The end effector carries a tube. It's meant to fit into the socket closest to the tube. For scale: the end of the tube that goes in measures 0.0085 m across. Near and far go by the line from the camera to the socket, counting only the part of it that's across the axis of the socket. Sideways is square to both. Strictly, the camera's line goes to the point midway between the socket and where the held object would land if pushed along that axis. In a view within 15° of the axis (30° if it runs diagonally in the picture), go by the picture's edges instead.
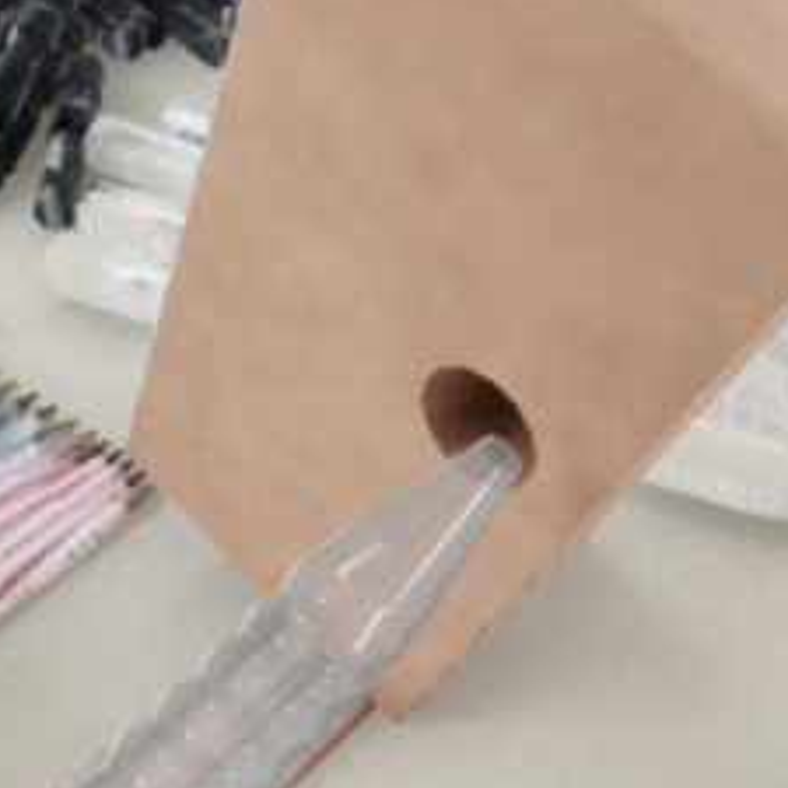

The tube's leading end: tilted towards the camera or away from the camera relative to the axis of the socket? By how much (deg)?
towards, 4°
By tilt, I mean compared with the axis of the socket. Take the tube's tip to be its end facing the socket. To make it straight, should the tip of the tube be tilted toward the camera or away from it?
The tip should be tilted 4° away from the camera.
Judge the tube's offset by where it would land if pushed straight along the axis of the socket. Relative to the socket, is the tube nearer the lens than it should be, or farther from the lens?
Nearer
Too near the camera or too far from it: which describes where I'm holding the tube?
Too near the camera.
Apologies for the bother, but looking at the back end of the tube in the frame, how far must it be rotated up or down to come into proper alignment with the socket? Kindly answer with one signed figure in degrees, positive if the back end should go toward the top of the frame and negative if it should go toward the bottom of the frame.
+4°
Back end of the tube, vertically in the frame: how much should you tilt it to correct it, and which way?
4°, up
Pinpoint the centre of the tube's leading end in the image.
(502, 454)
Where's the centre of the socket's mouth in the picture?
(477, 429)
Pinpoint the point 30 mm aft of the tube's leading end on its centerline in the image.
(221, 741)
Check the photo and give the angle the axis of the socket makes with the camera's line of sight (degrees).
54°
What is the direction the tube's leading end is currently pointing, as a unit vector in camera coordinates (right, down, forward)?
[0.58, -0.62, 0.53]
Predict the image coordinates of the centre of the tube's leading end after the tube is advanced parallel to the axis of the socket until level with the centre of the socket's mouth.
(539, 421)
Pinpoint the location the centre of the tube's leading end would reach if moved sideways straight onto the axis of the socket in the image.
(440, 461)
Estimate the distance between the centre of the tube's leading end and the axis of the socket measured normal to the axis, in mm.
7.3 mm
